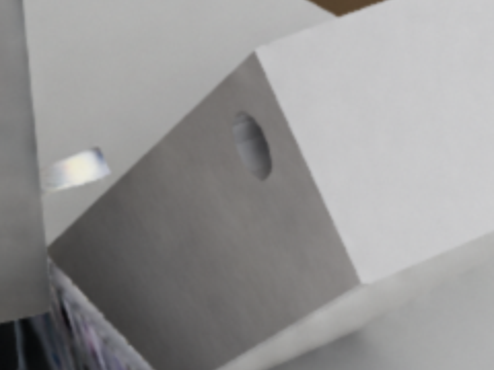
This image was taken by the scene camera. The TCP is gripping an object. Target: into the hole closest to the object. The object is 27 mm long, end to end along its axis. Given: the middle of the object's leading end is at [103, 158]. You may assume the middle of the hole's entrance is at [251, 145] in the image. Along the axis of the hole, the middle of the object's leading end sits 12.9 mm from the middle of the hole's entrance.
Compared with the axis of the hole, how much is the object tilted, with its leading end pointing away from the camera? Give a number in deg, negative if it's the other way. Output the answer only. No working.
-19
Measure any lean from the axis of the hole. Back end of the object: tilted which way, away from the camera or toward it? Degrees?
Away from the camera, 19°
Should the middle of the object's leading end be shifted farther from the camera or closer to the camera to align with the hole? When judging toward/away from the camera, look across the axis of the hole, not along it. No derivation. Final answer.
closer
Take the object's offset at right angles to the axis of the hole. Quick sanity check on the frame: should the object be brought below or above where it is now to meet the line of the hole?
Below
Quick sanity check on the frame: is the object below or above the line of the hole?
Above
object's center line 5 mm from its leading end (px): [48, 180]
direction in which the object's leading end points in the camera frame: [0.93, -0.36, 0.11]
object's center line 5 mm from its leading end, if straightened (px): [51, 178]
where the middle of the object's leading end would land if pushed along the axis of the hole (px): [233, 109]
